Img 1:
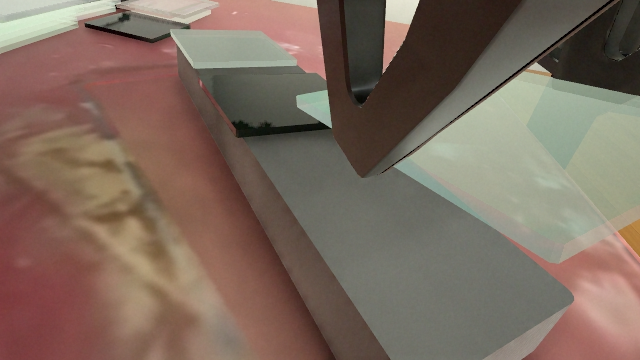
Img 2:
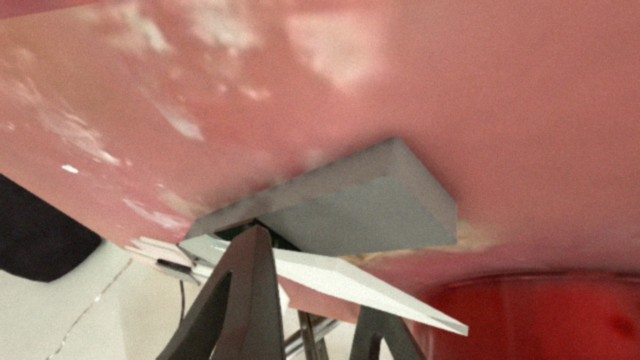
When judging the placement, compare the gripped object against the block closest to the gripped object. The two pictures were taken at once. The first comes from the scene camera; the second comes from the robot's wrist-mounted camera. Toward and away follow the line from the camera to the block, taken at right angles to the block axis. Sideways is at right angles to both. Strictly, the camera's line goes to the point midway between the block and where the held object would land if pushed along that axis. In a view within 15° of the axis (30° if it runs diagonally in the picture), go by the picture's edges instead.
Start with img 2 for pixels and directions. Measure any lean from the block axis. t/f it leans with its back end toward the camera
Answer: false

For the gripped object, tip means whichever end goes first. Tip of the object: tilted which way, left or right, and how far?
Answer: 3° to the right

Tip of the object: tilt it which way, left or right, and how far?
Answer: 3° to the left

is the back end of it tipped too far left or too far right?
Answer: left

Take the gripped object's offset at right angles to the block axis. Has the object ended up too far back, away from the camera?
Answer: No
